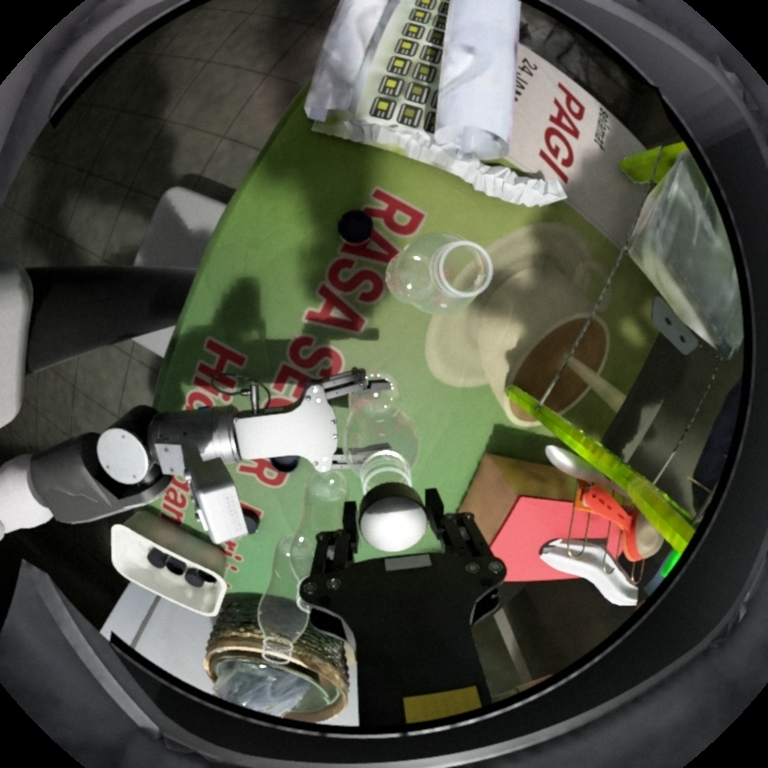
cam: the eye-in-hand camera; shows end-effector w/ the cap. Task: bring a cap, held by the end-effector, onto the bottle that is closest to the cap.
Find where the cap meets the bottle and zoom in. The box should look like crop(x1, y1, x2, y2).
crop(340, 430, 440, 530)
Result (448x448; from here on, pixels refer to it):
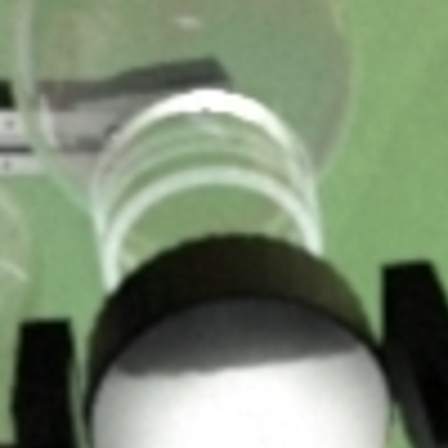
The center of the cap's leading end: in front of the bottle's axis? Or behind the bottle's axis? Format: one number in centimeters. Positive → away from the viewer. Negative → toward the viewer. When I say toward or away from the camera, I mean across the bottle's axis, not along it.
0.17
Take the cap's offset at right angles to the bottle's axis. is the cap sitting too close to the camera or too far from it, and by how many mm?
too far from the camera, 1.7 mm
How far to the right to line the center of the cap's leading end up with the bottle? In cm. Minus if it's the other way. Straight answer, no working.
-0.03
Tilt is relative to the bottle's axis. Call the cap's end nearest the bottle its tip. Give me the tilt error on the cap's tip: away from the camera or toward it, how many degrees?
Away from the camera, 8°
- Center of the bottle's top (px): [213, 265]
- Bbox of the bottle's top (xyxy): [102, 173, 323, 352]
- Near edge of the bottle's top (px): [199, 172]
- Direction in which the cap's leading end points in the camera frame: [-0.06, -0.14, 0.99]
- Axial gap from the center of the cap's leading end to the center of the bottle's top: 2.14 cm
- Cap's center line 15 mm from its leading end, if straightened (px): [240, 429]
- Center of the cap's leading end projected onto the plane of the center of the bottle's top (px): [217, 274]
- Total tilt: 8 degrees
